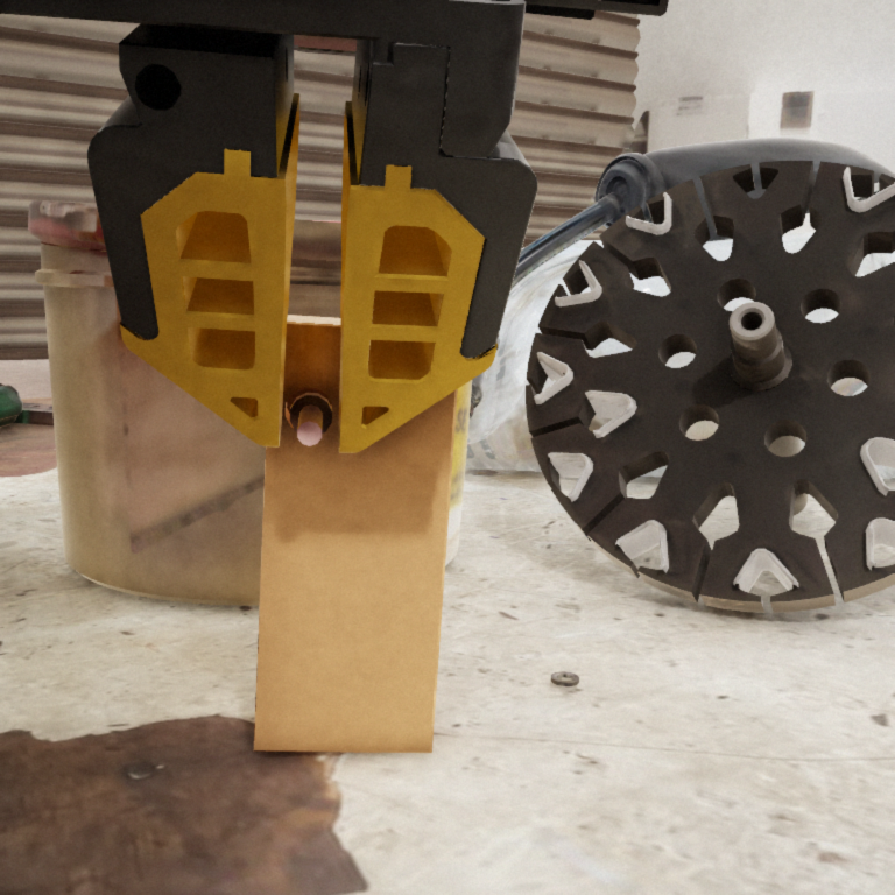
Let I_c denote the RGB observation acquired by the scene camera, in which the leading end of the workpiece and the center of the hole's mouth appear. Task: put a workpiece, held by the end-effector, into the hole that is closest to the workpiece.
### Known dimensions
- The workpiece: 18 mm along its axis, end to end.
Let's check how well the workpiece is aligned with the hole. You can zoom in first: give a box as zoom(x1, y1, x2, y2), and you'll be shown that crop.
zoom(270, 360, 390, 480)
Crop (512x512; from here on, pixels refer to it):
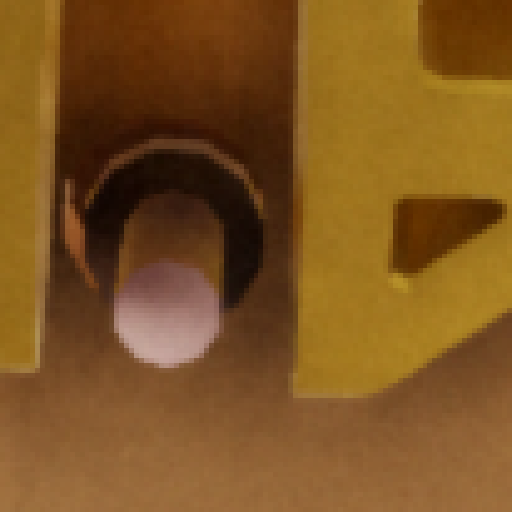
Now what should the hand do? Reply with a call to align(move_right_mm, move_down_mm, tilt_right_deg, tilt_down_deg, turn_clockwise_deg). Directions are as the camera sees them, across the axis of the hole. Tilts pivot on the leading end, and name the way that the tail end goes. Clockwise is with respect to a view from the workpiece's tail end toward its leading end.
align(-0.5, -0.1, 0, -3, 0)
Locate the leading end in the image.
(174, 226)
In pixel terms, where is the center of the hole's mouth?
(163, 215)
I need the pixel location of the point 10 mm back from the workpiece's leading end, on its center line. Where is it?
(173, 272)
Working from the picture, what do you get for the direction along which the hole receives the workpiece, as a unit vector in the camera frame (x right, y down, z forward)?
[-0.12, -0.18, 0.98]
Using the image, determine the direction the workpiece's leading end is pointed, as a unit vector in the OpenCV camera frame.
[-0.12, -0.24, 0.96]
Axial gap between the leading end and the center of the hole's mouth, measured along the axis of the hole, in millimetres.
Hard to tell from nearly end-on: roughly 0 to 14 mm. A look from the side would help.
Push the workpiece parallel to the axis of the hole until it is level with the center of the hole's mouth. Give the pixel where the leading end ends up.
(174, 217)
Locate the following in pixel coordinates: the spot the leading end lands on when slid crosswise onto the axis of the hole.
(162, 224)
